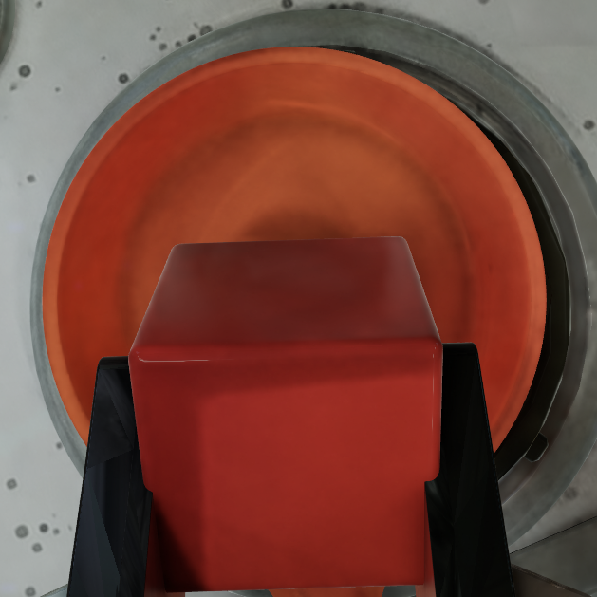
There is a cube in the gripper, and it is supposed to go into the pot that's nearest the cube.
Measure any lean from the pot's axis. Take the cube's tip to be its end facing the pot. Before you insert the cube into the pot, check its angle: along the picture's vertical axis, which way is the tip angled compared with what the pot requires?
Up

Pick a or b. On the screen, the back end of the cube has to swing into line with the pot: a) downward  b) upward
b

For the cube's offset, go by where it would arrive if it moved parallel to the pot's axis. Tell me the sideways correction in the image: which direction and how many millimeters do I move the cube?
Left, 0.9 mm

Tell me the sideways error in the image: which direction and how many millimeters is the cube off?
Right, 0.9 mm

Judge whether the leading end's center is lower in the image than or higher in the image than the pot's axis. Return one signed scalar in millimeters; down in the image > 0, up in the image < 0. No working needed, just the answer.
3.5

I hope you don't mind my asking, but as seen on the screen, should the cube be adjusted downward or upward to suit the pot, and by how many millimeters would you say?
Upward, 3.5 mm

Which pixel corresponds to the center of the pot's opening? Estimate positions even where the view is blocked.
[292, 299]

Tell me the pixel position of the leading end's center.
[293, 340]

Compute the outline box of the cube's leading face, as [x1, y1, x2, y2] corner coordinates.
[171, 232, 406, 437]

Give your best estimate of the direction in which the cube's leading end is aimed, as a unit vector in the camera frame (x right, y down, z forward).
[-0.01, -0.35, 0.94]

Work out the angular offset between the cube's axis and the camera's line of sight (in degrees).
27.9

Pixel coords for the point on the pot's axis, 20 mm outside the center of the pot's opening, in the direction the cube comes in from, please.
[289, 306]

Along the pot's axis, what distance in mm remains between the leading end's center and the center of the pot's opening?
Unclear when looking along the axis: about 31 to 46 mm. A look from the side would help.

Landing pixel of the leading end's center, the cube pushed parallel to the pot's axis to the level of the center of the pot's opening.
[297, 319]
